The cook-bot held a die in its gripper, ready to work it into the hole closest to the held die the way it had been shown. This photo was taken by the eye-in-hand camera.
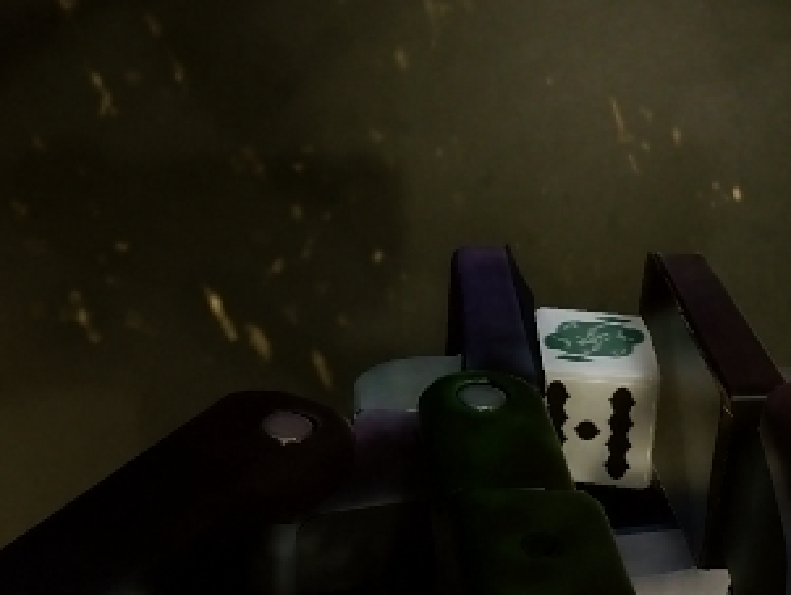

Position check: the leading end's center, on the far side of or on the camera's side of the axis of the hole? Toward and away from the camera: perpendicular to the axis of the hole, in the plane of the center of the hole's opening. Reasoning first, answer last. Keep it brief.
Leading end at [586, 450], hole at [581, 499]
Gap along the axis ≈ 4.6 mm
Pushed straight in, it lands at [584, 484]
Its miss has a component of 15.0 px away from the camera
Scale that way ≈ 3.3 px/mm
Offset = 15.0 / 3.3 = 4.5 mm
So: Far side
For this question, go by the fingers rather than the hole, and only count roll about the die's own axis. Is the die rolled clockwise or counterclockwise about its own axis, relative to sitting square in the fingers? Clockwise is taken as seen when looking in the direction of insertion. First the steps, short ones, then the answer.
Across its leading end, its midline runs from [522, 443] to [650, 458]
Square in the fingers, that would run from [522, 450] to [649, 451]
So it's rolled about 11° clockwise
So: Clockwise
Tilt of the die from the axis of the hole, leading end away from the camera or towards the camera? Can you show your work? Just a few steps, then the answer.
If it were straight, the die would be seen about 68° from end-on
It's seen about 57° from end-on
Its back end leans 68 - 57 = 11° towards the camera, so its leading end points away from the camera
So: Away
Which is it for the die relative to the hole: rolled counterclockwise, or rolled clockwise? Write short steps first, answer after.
Across its leading end, its midline runs from [522, 443] to [650, 458]
Matched to the hole, that would run from [526, 459] to [644, 442]
So it's rolled about 26° clockwise
So: Clockwise
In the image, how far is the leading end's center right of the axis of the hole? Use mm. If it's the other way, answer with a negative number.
0.2
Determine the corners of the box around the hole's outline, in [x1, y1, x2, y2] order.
[492, 465, 677, 536]
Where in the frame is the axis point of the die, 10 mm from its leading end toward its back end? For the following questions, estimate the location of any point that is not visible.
[592, 382]
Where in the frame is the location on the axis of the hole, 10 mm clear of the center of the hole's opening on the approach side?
[586, 423]
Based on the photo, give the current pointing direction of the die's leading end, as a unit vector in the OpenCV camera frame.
[0.01, 0.89, 0.46]
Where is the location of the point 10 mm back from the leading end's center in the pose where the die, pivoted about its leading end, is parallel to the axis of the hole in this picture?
[591, 375]
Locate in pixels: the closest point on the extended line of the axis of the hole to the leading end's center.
[583, 464]
